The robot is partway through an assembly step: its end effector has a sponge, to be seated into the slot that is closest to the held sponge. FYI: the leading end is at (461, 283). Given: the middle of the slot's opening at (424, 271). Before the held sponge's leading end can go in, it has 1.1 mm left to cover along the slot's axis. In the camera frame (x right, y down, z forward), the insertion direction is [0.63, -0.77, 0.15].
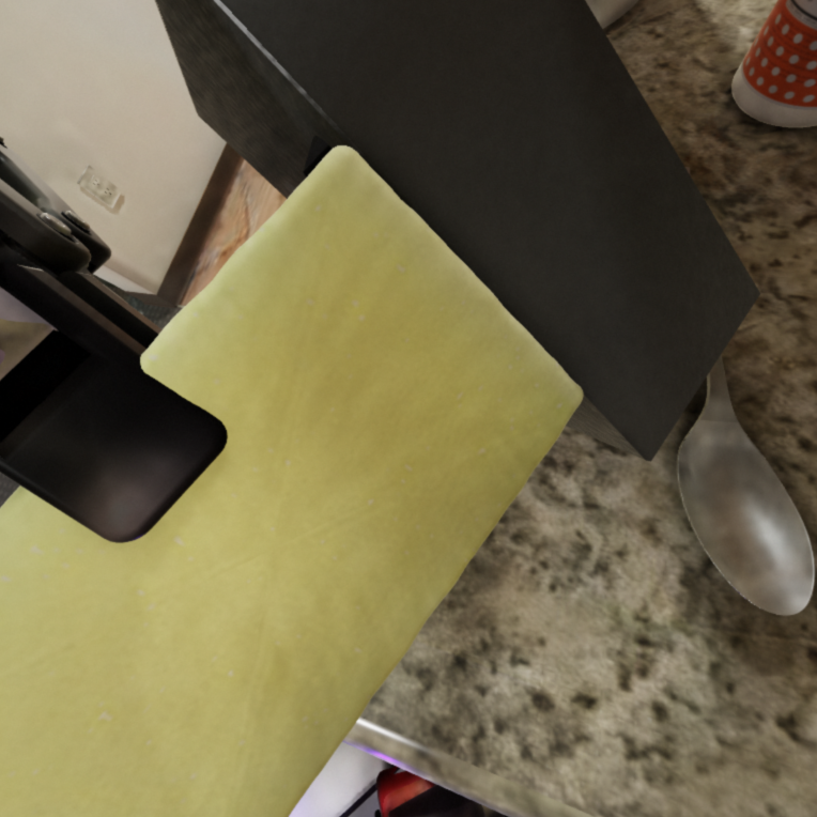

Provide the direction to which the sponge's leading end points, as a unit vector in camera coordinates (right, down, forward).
[0.63, -0.77, 0.15]

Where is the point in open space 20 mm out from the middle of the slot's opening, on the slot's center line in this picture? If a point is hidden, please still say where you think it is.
(371, 334)

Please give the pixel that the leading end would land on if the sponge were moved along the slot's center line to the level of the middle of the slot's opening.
(464, 279)

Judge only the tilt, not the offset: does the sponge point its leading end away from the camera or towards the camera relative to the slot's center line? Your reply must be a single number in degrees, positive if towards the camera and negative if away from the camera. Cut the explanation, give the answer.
0

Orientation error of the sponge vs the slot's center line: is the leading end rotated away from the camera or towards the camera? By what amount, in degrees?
0°

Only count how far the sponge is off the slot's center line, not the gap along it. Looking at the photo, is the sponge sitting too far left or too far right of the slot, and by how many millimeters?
Too far right, 8.2 mm

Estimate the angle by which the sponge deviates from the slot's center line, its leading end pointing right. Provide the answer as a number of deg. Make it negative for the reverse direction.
0

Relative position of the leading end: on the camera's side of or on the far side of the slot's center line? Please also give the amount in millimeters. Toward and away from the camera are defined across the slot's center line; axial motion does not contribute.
13.4 mm to the camera's side

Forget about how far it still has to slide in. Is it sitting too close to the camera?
Yes

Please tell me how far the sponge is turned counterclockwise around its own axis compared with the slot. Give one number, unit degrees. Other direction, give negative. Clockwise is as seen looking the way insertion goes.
2
